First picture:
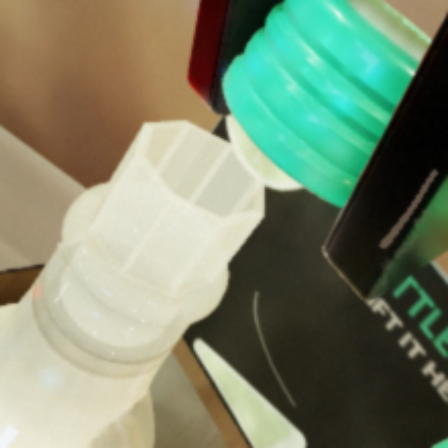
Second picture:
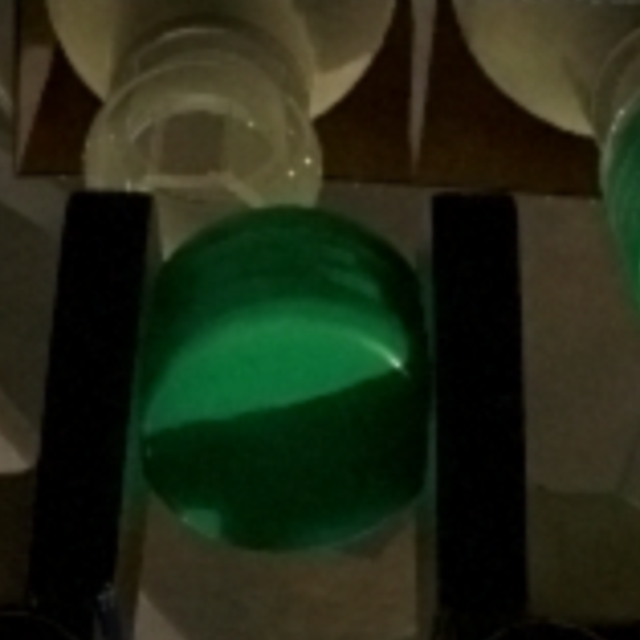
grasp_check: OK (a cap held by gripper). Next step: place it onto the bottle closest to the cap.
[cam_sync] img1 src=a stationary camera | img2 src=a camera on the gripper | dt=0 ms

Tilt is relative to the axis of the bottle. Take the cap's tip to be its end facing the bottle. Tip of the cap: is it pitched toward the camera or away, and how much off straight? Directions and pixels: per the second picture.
Away, 5°
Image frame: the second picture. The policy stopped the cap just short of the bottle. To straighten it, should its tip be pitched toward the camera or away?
Its tip should be pitched toward the camera.
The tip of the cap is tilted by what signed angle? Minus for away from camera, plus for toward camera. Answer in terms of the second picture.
-5°
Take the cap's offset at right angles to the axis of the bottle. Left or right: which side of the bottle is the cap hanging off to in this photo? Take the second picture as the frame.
right
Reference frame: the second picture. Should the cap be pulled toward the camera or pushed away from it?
pushed
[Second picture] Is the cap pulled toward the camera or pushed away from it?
pulled
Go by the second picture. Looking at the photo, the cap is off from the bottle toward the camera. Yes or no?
Yes
